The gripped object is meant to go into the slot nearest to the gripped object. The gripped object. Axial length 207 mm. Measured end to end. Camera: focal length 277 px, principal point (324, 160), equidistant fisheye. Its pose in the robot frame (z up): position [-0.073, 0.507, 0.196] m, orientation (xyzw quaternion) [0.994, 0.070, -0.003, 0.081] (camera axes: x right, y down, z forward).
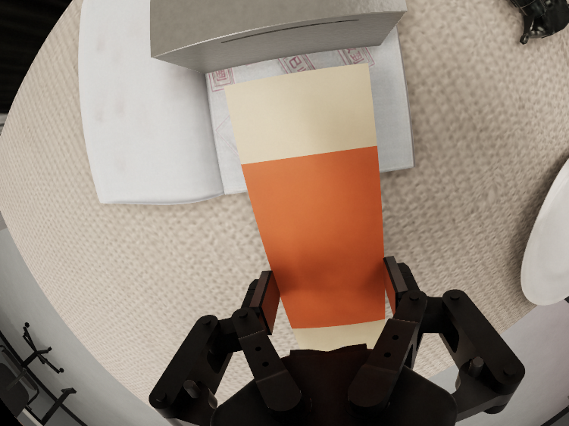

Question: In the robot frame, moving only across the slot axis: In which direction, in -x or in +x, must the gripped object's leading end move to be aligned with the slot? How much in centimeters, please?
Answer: 0.1 cm -x
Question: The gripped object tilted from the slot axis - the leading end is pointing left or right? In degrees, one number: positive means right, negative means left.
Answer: -1.3
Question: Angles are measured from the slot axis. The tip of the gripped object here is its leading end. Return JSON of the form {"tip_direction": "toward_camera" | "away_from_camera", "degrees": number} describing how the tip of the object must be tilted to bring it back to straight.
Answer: {"tip_direction": "away_from_camera", "degrees": 9.5}
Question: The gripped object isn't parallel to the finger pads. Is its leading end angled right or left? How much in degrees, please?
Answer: 0.0°
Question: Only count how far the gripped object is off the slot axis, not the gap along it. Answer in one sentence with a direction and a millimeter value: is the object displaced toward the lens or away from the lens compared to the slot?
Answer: It is displaced 5 mm toward the lens.
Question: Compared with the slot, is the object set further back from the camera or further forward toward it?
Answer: Further forward
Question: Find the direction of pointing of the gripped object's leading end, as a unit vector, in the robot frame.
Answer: [-0.27, 0.95, 0.17]
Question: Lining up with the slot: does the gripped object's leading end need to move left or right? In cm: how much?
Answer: 0.0 cm
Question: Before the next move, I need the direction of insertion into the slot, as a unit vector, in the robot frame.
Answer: [-0.27, 0.96, 0.00]
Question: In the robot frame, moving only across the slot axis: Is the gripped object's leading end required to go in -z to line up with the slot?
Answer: yes
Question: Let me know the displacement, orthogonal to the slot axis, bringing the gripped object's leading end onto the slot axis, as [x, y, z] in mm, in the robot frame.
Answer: [-0.5, -0.1, -5.4]
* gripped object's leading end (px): (293, 72)
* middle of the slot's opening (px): (288, 28)
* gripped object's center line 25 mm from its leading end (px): (302, 125)
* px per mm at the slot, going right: 2.1
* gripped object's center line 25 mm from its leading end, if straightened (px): (301, 127)
